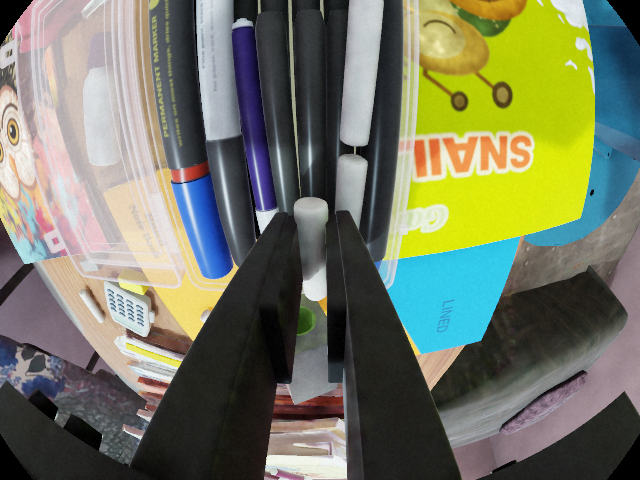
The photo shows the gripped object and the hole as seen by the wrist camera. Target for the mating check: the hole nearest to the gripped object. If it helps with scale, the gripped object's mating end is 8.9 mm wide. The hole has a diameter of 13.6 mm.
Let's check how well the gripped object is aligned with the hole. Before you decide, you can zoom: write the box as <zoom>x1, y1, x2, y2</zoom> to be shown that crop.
<zoom>240, 200, 400, 360</zoom>
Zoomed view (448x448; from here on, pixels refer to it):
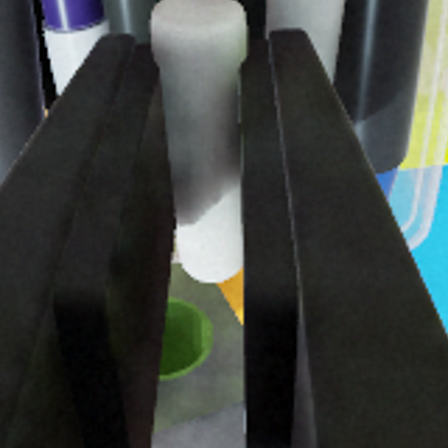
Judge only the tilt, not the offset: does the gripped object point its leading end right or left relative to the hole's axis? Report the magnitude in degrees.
right, 1.2 degrees
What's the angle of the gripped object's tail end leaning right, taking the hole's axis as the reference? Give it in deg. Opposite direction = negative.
-1.2
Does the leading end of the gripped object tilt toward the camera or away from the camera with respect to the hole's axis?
away
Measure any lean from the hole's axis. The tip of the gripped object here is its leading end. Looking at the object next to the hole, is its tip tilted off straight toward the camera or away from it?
Its tip is tilted off away from the camera.
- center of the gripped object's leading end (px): [213, 259]
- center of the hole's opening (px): [159, 336]
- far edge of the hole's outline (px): [157, 300]
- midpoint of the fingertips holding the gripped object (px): [206, 134]
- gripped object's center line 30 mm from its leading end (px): [201, 63]
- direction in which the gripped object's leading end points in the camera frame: [0.03, 0.78, 0.63]
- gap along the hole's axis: 15.1 mm
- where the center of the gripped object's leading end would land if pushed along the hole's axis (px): [216, 335]
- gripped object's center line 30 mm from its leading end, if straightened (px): [205, 48]
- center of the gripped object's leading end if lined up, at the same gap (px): [150, 261]
